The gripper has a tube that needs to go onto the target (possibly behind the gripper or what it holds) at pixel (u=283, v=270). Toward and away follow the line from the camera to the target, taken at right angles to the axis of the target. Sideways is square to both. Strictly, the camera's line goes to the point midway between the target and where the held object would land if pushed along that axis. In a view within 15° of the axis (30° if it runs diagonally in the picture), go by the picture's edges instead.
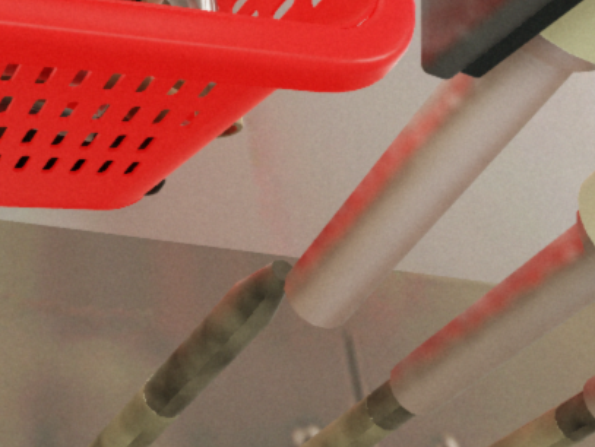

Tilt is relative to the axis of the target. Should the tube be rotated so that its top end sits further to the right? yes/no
yes
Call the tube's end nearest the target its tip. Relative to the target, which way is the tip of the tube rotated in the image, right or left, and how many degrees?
Right, 3.6 degrees
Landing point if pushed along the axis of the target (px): (316, 297)
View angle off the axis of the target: 40.7°
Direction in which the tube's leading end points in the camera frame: [-0.38, 0.63, 0.68]
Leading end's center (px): (318, 295)
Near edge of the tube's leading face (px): (299, 315)
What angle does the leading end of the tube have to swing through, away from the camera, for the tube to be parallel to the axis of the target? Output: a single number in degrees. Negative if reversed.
+3.8
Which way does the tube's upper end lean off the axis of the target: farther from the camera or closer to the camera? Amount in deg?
Farther, 3.8°
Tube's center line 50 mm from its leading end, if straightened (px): (502, 116)
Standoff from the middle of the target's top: 0.6 mm
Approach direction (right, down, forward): [-0.39, 0.55, 0.73]
